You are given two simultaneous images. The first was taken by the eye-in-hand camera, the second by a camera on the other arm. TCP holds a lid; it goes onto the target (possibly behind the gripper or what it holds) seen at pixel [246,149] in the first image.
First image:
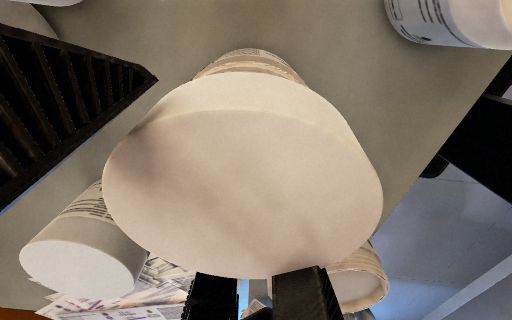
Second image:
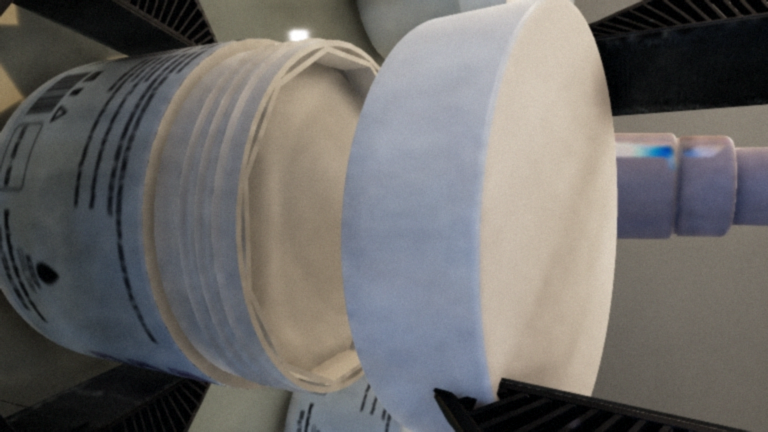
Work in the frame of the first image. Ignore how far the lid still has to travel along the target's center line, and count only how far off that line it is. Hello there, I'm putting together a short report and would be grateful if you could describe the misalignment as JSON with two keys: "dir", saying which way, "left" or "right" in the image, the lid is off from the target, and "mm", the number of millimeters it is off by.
{"dir": "right", "mm": 1.7}

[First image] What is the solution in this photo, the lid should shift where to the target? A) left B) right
A

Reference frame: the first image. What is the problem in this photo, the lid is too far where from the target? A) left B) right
B

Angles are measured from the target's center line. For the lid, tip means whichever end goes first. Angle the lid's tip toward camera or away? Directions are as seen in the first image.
away

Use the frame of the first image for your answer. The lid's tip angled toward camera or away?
toward

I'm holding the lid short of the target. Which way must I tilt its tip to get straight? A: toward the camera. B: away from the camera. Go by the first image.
B

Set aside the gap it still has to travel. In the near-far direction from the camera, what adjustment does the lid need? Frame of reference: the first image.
Move it farther from the camera.

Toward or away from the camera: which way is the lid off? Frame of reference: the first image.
Toward the camera
